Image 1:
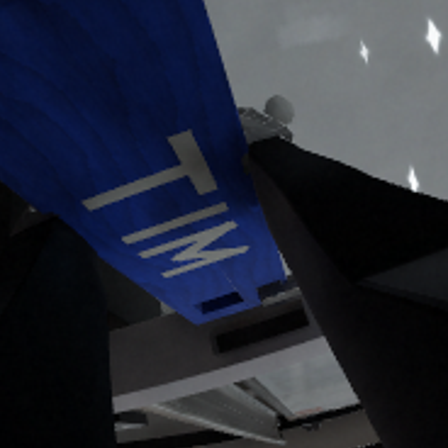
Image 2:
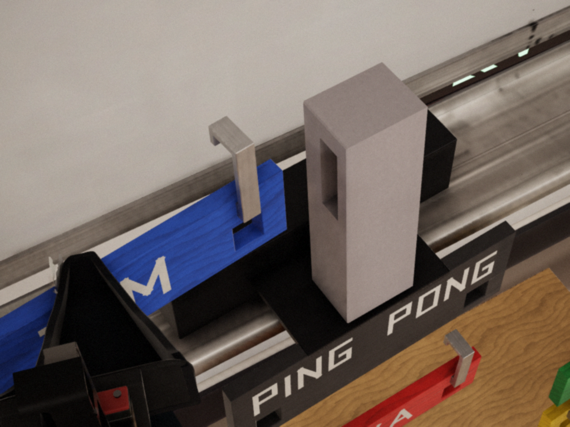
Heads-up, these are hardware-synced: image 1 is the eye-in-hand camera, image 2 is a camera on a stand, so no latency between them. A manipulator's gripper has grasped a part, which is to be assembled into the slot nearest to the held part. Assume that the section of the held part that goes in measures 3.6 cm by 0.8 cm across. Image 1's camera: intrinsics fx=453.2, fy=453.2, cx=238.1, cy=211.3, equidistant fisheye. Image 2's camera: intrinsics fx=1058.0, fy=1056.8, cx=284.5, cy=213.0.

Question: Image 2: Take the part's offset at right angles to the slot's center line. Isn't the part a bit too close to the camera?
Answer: No
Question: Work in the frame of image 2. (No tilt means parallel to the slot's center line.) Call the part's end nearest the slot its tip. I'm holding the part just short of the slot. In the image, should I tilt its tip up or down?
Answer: Down
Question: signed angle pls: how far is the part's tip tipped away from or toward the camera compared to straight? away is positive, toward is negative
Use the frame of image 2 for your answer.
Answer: +3°
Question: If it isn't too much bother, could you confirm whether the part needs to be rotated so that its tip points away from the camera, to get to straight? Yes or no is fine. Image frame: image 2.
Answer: No
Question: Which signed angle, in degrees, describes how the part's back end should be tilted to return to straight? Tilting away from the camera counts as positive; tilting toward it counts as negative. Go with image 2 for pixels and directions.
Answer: +3°
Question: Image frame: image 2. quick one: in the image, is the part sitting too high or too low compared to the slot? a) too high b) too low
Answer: a
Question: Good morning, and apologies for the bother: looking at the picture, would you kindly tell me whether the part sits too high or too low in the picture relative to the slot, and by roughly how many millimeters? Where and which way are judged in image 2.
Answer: Too high, by 4.1 mm
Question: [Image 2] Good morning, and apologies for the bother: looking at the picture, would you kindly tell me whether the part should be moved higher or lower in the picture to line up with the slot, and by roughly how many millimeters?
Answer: Lower, by 4.1 mm
